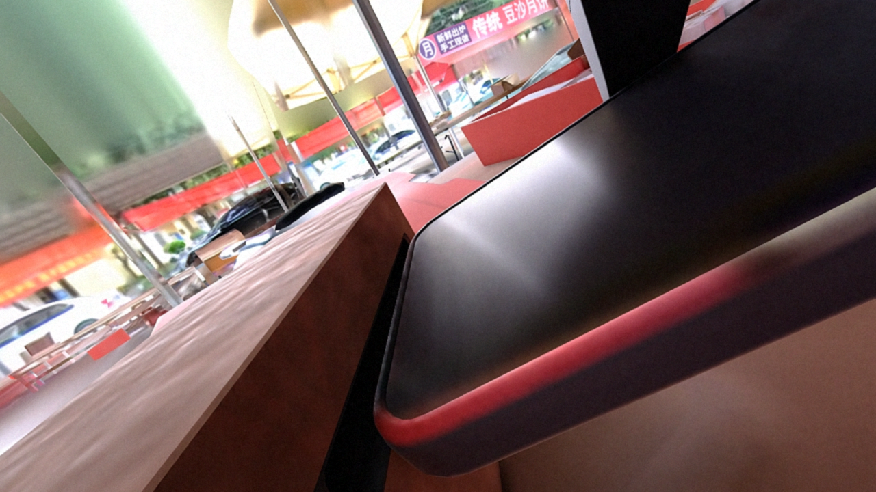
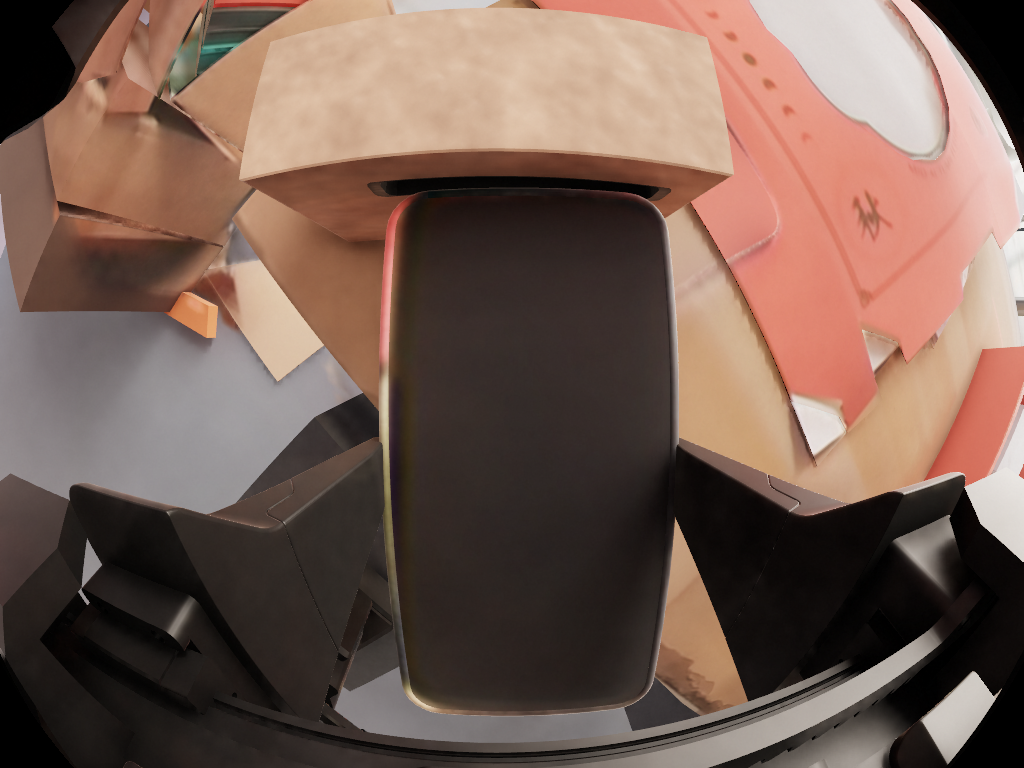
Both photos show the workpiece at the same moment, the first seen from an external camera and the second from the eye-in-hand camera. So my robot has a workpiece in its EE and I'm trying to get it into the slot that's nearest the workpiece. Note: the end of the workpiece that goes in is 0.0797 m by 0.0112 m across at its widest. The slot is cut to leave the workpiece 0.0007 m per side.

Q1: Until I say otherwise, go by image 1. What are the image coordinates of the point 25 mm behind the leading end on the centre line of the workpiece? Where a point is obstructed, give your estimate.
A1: (496, 259)
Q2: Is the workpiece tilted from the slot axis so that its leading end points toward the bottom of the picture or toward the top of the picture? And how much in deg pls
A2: 8.3° down
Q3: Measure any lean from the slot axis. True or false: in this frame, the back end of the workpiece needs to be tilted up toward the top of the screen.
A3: False
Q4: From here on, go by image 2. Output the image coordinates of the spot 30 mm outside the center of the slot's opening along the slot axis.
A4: (521, 285)
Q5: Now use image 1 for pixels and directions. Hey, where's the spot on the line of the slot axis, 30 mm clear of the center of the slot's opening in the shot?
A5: (516, 273)
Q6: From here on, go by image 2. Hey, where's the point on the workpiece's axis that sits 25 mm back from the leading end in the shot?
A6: (529, 274)
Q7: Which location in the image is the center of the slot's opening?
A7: (521, 184)
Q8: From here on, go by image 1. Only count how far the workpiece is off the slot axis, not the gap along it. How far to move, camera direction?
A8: 1.7 mm toward the camera.
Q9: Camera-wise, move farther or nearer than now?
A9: Nearer
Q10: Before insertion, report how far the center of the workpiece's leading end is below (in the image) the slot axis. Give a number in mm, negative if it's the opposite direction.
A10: -0.8
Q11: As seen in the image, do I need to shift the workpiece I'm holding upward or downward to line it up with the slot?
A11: downward
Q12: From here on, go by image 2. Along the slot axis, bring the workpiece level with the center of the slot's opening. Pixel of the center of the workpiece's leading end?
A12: (527, 185)
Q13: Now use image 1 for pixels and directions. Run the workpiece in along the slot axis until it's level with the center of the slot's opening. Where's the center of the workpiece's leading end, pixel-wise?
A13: (396, 318)
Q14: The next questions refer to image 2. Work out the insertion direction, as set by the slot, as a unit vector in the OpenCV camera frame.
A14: [0.00, -0.99, -0.13]
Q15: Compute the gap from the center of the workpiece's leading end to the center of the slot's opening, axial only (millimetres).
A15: 2.7
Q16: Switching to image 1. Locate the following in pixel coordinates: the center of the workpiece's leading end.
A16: (406, 314)
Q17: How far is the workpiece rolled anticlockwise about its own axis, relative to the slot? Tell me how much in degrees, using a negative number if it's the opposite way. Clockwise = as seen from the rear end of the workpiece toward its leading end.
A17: 1.6
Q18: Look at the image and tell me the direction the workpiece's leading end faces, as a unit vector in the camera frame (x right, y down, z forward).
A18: [-0.81, 0.53, 0.26]
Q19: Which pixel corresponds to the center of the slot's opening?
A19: (395, 322)
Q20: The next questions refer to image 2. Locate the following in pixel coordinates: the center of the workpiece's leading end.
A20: (527, 193)
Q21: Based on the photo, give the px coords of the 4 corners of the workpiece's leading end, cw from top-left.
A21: (409, 189), (645, 191), (634, 206), (416, 205)
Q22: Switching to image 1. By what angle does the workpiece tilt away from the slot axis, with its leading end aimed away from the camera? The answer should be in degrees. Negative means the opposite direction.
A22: 4.6
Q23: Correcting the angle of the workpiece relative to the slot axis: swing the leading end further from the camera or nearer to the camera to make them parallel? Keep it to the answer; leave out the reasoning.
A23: Nearer
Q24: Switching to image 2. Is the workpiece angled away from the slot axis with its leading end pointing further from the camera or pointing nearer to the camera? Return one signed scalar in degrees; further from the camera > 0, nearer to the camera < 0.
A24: 9.4
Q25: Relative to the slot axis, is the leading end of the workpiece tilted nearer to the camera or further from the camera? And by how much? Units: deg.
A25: 9.4° further
